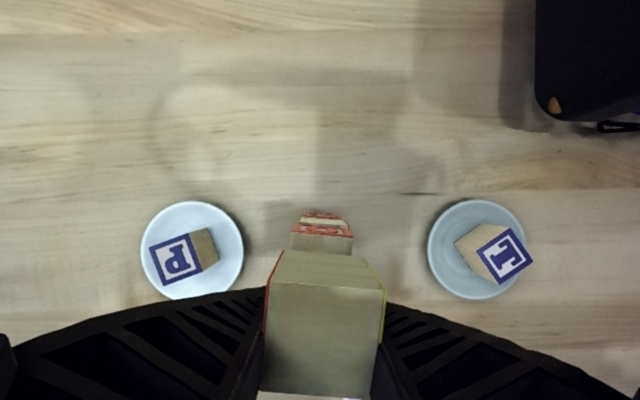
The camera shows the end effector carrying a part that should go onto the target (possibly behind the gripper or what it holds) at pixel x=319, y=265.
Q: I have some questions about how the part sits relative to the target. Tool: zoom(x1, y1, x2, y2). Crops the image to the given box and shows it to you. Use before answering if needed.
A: zoom(200, 210, 370, 380)
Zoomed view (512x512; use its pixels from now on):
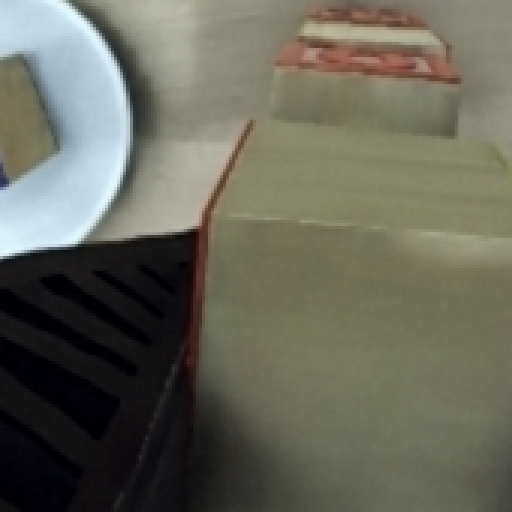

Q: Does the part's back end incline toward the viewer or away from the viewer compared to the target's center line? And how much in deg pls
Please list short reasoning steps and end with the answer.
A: If it were straight, the part would be seen about 22° from end-on
It's seen about 24° from end-on
Its back end leans 24 - 22 = 2° away from the viewer, so its leading end points toward the viewer
Final answer: 2 degrees away

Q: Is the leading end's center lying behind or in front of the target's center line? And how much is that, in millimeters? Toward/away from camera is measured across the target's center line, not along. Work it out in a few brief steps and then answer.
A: Leading end at (360, 244), target at (359, 166)
Gap along the axis ≈ 22.2 mm
Pushed straight on, it lands at (358, 187)
Its miss has a component of 20.4 px away from the viewer
Scale that way ≈ 6.45 px/mm
Offset = 20.4 / 6.45 = 3.2 mm
Final answer: 3.2 mm behind

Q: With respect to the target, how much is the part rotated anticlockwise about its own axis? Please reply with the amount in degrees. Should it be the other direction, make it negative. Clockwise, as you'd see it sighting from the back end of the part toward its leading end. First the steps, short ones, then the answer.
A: Across its leading end, its midline runs from (239, 233) to (481, 255)
Matched to the target, that would run from (239, 233) to (481, 255)
So it's rolled about 0°
Final answer: 0

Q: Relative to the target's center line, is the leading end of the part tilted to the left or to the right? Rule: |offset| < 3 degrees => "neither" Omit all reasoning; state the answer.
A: neither
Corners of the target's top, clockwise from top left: (274, 60), (463, 78), (444, 272), (256, 255)
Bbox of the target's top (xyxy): [256, 60, 463, 272]
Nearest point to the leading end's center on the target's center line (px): (361, 218)
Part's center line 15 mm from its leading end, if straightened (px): (362, 302)
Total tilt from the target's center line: 3 degrees
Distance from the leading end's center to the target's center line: 3.2 mm
